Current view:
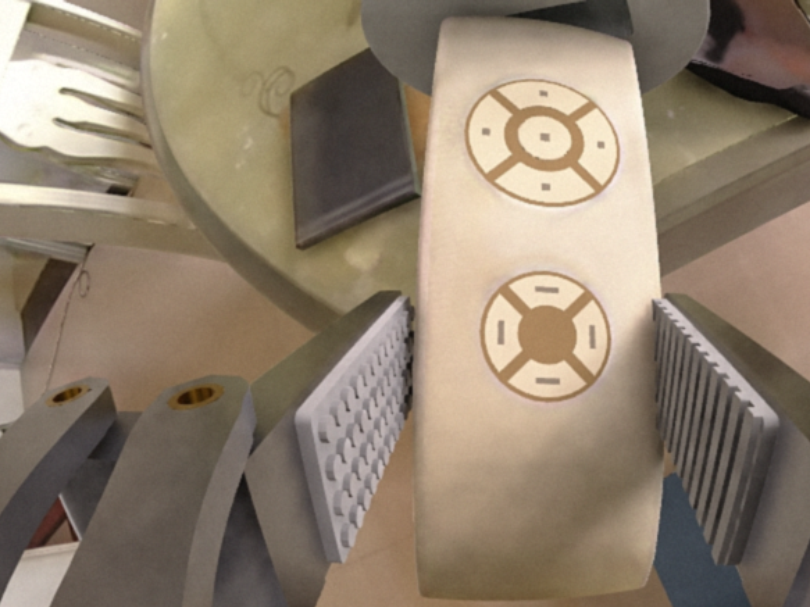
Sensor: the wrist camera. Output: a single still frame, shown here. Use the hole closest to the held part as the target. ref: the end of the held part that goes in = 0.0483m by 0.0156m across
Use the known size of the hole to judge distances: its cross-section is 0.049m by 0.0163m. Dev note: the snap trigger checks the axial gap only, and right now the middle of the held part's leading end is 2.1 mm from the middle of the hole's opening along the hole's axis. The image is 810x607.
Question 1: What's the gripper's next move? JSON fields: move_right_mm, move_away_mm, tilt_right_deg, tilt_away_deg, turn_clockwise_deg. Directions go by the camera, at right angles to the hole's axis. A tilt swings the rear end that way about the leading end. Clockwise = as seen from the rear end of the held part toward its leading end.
{"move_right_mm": 0.1, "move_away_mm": 0.3, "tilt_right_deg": 1, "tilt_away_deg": 2, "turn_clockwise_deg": -28}

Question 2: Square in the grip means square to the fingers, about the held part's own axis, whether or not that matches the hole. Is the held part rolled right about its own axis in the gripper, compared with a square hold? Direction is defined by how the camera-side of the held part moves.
yes

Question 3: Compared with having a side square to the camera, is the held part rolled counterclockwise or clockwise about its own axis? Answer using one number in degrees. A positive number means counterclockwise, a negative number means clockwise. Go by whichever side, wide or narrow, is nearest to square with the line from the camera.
-12

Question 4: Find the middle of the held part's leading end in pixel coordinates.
(535, 35)

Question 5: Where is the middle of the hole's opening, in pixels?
(536, 30)

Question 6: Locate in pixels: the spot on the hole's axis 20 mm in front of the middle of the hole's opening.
(537, 89)

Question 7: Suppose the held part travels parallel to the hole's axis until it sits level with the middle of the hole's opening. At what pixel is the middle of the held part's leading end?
(535, 30)
